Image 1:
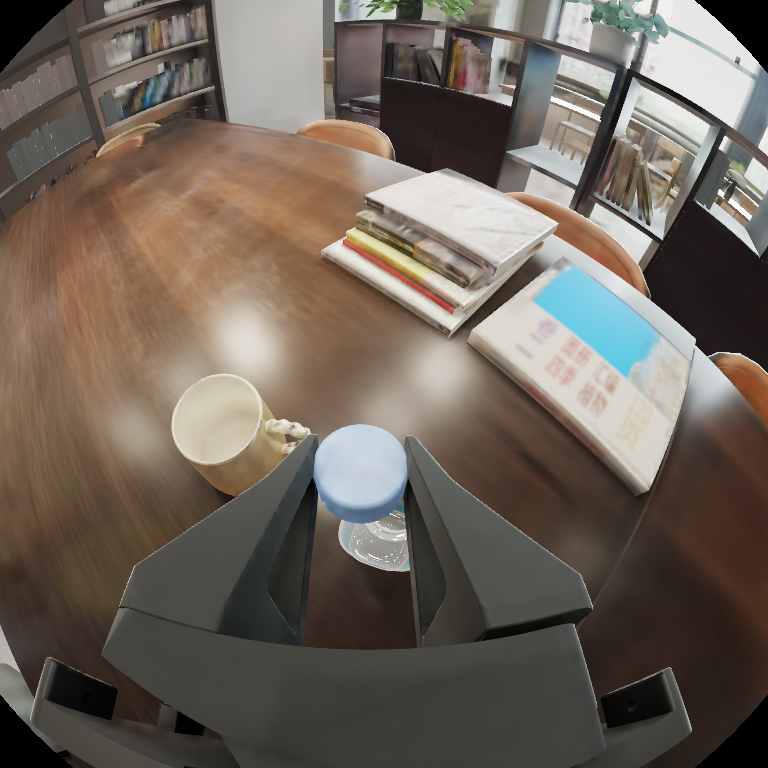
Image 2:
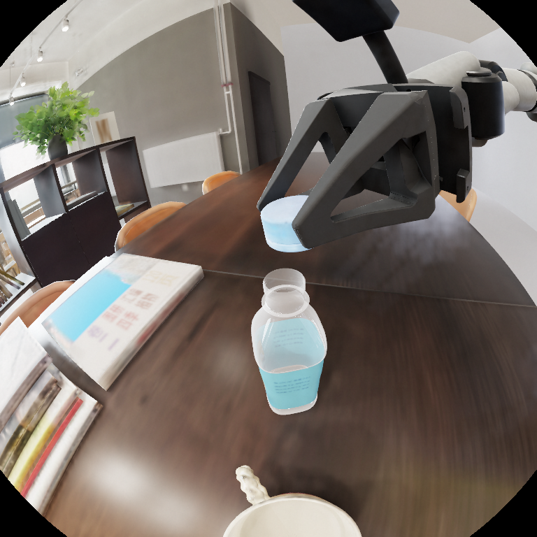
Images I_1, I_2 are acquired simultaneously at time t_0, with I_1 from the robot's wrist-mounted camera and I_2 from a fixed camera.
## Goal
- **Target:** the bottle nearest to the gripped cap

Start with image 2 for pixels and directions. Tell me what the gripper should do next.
Tilt the gripped cap's top 6 degrees to the right and 3 degrees further from the camera, pivoting on its lower end. Move the gripped cap 8.6 mm to the left and 13.1 mm further from the camera. Then slide it straight on.
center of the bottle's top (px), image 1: (397, 502)
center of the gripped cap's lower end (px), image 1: (361, 482)
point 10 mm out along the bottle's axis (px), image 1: (399, 498)
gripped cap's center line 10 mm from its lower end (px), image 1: (360, 470)
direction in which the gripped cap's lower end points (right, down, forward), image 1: [-0.05, 0.63, 0.77]
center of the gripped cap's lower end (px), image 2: (297, 235)
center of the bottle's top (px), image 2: (284, 280)
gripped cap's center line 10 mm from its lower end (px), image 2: (294, 217)
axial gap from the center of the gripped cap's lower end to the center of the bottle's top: 36.9 mm
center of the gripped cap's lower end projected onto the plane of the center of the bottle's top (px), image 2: (298, 293)
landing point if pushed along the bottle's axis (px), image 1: (362, 504)
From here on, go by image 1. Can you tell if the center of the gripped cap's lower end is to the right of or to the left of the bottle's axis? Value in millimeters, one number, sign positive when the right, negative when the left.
-15.7
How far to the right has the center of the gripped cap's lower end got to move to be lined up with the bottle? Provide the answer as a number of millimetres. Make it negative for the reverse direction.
15.7
